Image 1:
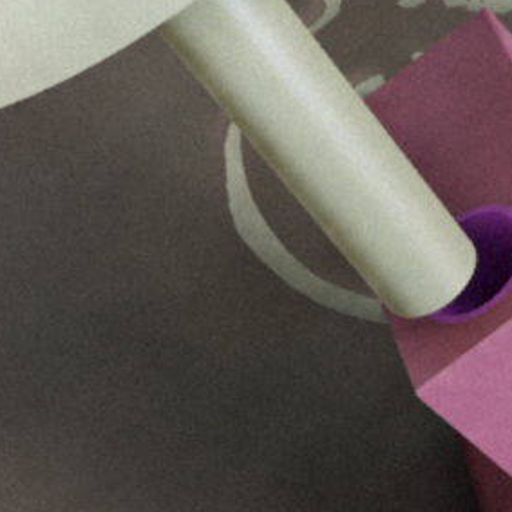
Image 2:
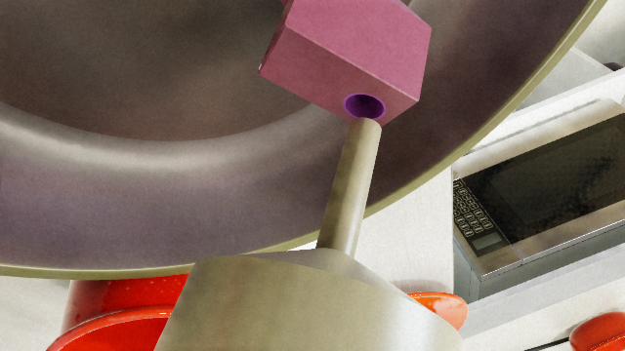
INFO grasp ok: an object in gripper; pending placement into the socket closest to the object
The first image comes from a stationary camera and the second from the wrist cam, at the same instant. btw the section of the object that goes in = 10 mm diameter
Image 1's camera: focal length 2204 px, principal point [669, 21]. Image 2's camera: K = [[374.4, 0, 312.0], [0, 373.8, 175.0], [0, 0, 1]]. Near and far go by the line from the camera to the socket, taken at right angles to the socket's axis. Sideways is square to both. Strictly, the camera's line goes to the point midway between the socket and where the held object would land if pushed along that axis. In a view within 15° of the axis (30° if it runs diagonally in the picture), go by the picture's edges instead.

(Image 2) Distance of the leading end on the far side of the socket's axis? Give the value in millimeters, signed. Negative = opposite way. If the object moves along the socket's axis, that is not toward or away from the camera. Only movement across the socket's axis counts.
3.9

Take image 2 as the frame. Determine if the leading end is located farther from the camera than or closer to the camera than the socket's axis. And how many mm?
Farther, 3.9 mm

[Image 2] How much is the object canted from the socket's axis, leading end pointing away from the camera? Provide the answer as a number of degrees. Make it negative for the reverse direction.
7
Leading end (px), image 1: [429, 275]
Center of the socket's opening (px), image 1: [471, 263]
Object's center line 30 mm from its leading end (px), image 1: [262, 65]
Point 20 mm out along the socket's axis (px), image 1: [351, 150]
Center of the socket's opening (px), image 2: [364, 107]
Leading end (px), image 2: [365, 128]
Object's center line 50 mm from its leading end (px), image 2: [326, 286]
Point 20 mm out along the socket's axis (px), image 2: [350, 163]
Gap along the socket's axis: 4.9 mm
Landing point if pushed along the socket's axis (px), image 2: [368, 115]
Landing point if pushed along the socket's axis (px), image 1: [458, 301]
